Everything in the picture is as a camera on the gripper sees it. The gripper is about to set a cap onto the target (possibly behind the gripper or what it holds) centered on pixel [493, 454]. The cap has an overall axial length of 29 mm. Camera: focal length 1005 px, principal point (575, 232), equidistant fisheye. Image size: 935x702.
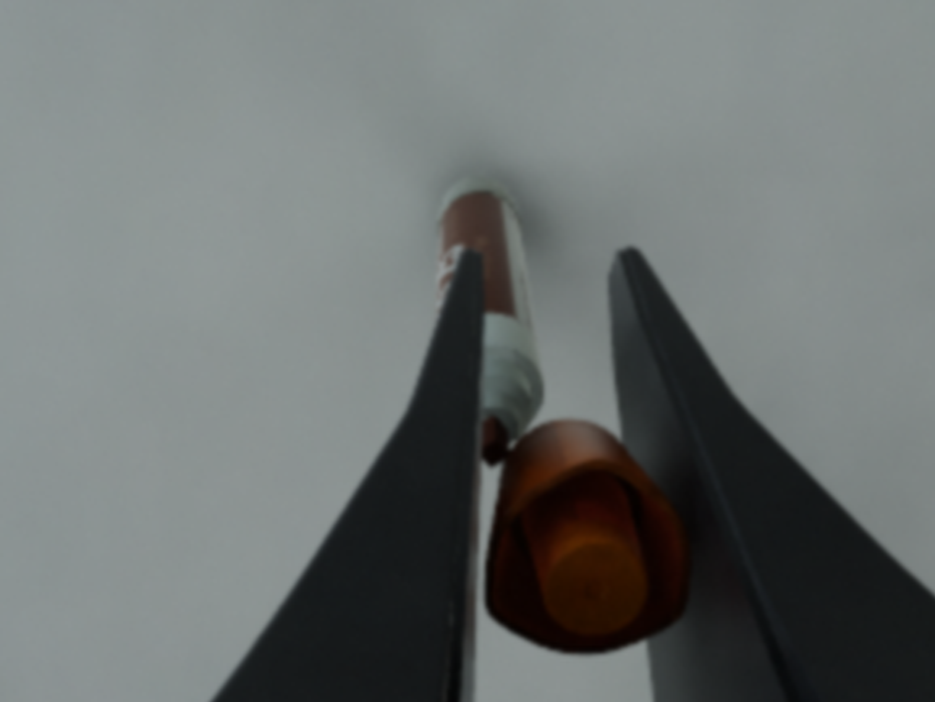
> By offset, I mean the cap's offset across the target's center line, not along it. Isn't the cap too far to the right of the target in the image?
Yes
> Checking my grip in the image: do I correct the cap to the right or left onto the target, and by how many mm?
Left, 8.6 mm
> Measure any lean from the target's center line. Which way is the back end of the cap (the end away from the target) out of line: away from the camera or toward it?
Toward it
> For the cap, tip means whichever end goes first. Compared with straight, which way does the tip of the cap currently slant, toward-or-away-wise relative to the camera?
Away from the camera
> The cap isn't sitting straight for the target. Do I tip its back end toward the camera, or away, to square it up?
Away
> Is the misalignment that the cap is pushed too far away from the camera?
No
